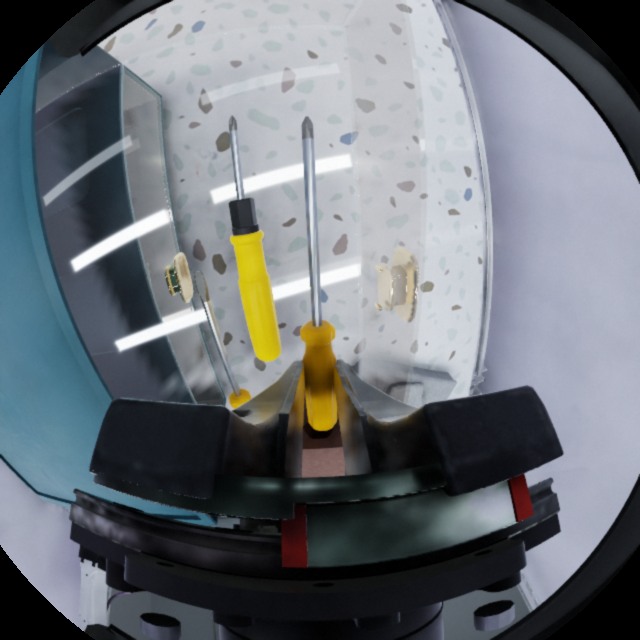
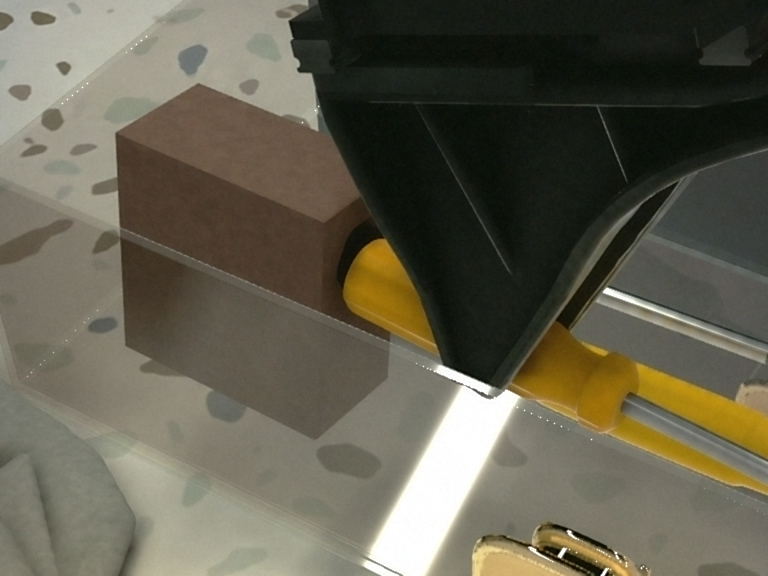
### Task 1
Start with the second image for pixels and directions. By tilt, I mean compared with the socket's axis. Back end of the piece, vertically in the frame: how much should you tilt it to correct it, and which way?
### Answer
2°, up
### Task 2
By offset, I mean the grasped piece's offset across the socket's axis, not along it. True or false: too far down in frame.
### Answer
True
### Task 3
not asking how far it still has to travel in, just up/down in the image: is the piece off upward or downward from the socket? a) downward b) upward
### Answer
a
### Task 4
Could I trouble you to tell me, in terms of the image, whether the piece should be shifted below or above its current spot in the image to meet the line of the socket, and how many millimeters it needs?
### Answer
Above, 3.5 mm
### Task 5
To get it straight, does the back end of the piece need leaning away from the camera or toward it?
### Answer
Toward the camera
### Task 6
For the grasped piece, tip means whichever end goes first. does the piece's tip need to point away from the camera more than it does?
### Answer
yes
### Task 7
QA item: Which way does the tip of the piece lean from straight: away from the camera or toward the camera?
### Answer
The tip leans 2° toward the camera.
